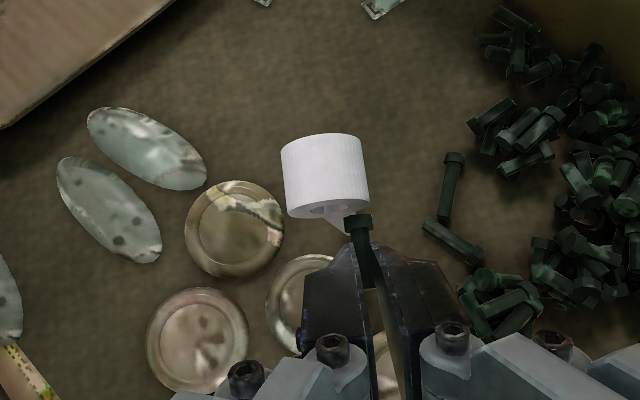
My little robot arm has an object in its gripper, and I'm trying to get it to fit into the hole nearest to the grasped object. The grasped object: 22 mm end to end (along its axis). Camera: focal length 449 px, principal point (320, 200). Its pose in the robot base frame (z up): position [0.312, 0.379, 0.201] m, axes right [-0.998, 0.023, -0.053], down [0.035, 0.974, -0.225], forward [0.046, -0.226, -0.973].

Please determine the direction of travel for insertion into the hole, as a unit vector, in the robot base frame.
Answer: [0.10, -0.99, 0.00]

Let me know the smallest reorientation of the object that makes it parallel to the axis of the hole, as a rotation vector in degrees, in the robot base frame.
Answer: [-2, 0, 2]

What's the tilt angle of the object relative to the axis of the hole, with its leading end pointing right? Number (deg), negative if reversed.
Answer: 2

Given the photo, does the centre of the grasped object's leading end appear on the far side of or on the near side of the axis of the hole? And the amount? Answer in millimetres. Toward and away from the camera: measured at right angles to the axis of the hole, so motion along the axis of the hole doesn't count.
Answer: 2 mm to the far side

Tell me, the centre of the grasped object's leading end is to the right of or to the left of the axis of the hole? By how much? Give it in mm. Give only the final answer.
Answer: 8 mm right

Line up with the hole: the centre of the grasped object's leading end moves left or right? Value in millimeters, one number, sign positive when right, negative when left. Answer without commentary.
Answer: -8

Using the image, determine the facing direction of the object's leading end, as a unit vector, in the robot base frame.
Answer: [0.07, -1.00, -0.03]
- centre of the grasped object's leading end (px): (357, 217)
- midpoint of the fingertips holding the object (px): (360, 249)
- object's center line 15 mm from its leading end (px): (363, 266)
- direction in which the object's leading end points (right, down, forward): [-0.10, -0.96, 0.26]
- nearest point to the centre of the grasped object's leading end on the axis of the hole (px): (330, 219)
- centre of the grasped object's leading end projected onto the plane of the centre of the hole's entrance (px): (356, 206)
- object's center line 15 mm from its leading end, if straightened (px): (365, 266)
